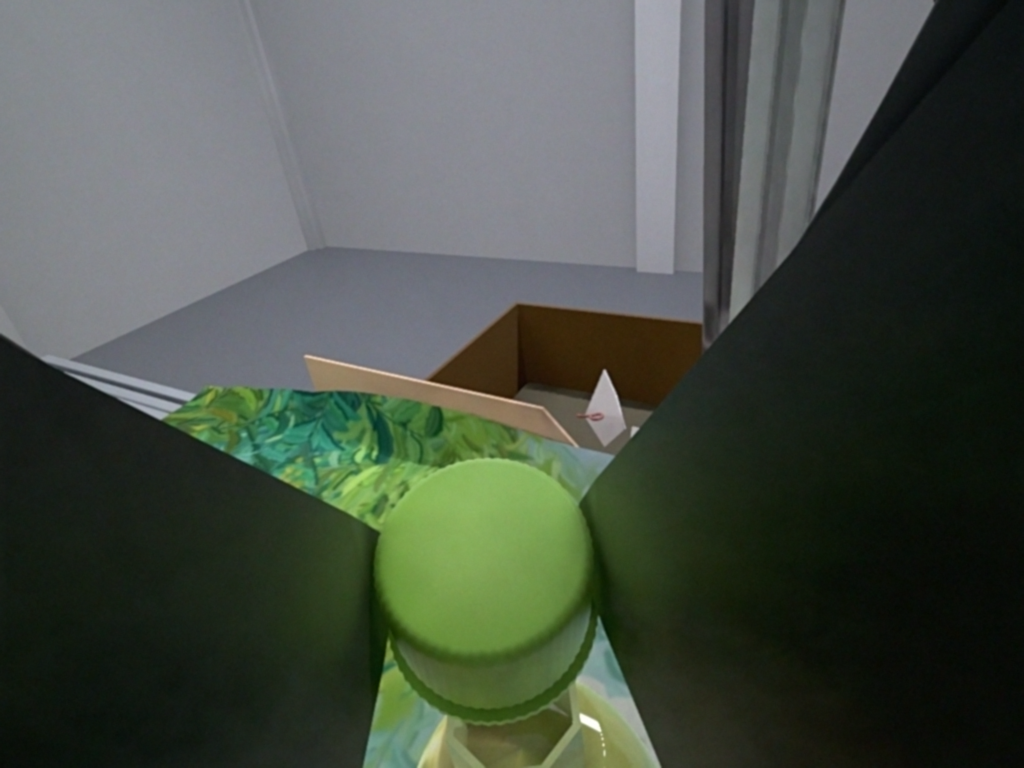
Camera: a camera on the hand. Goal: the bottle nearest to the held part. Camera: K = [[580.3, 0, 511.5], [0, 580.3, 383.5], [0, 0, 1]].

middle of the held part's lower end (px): [493, 606]
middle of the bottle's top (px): [512, 704]
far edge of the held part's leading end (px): [475, 516]
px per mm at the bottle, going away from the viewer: 5.2
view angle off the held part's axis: 23.2 deg
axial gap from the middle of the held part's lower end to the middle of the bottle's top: 0.0318 m
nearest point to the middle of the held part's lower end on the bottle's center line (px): [489, 592]
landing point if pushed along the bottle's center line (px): [516, 718]
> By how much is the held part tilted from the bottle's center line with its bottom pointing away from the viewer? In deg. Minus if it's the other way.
15.5
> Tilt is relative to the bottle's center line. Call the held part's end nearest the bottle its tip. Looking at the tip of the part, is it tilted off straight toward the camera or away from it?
Away
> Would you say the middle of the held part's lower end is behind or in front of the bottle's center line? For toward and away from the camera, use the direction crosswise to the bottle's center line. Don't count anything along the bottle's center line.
in front
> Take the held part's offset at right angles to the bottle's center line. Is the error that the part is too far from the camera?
No
